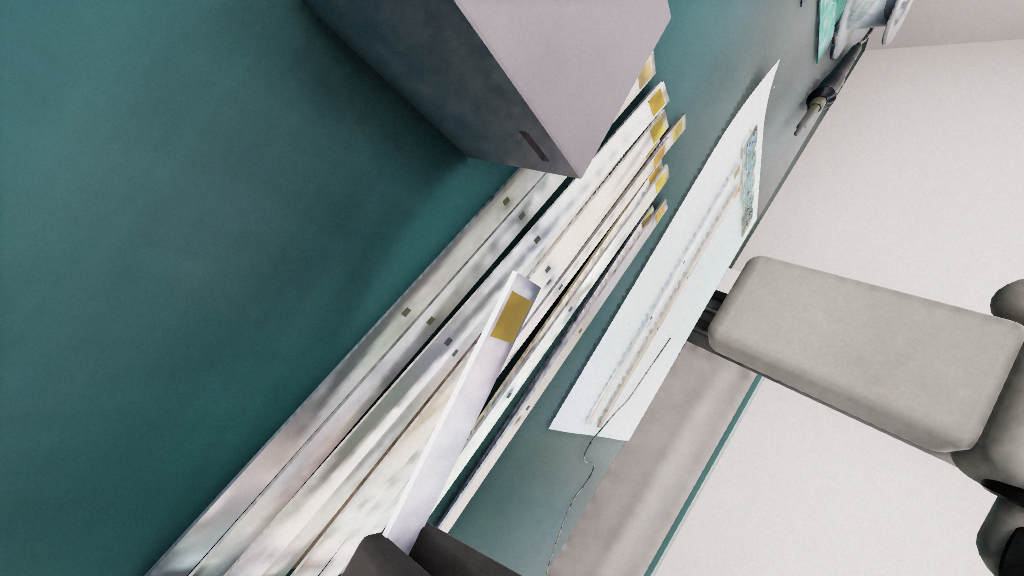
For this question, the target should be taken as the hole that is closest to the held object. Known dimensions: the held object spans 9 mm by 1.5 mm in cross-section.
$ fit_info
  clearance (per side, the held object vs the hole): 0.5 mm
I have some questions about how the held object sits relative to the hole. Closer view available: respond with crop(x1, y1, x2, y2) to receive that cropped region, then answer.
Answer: crop(410, 120, 740, 450)
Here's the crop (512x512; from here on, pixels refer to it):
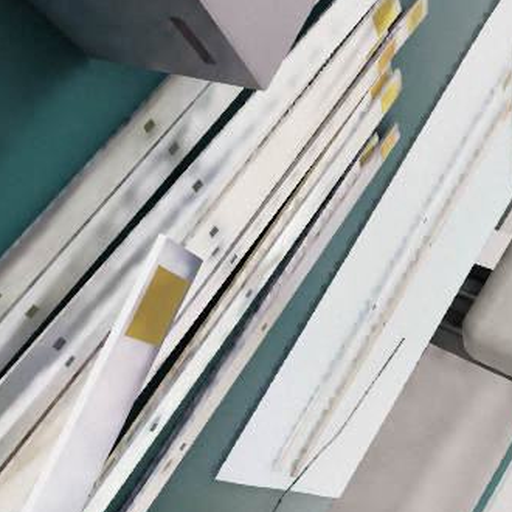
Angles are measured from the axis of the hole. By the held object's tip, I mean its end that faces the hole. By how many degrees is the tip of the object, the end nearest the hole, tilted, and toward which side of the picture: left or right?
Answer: 3° to the left
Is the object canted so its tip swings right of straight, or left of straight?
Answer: Left
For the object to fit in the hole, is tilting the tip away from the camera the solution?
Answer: No
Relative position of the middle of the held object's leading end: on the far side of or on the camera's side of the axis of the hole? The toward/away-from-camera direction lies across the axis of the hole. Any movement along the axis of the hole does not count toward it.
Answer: camera's side
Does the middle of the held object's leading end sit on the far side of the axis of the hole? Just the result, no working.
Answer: no
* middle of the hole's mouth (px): (194, 42)
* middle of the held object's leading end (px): (182, 247)
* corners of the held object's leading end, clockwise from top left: (159, 233), (167, 236), (203, 260), (196, 257)
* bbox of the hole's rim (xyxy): [167, 16, 218, 65]
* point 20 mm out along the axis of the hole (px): (123, 170)
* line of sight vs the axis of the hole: 68°
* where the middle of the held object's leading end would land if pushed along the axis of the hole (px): (278, 74)
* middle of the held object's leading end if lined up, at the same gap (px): (103, 205)
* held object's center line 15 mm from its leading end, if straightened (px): (125, 349)
